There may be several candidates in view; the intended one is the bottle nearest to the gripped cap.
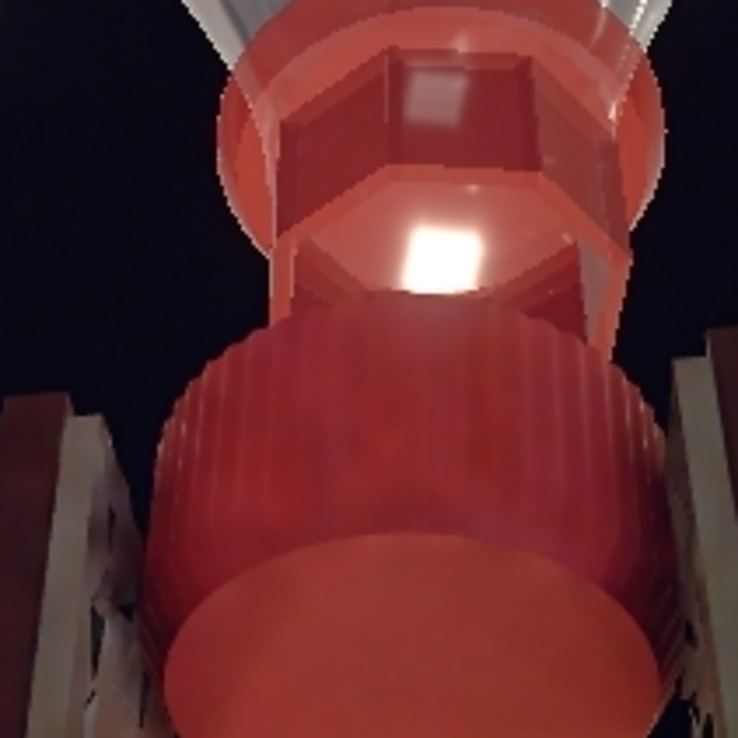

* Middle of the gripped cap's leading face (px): (410, 481)
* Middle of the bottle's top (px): (446, 303)
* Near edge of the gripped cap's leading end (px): (402, 294)
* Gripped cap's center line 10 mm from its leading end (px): (410, 611)
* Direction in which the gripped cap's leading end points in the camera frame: [0.04, -0.70, 0.71]
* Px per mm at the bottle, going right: 15.1
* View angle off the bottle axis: 43 degrees
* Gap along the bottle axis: 19 mm
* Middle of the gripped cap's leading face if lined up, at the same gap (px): (455, 520)
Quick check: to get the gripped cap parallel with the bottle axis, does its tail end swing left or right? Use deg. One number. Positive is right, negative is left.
1
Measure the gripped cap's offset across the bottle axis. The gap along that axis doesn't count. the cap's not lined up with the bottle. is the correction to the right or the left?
to the right
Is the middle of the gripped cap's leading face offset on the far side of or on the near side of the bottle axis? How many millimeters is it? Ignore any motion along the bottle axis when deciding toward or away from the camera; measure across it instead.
4 mm to the near side
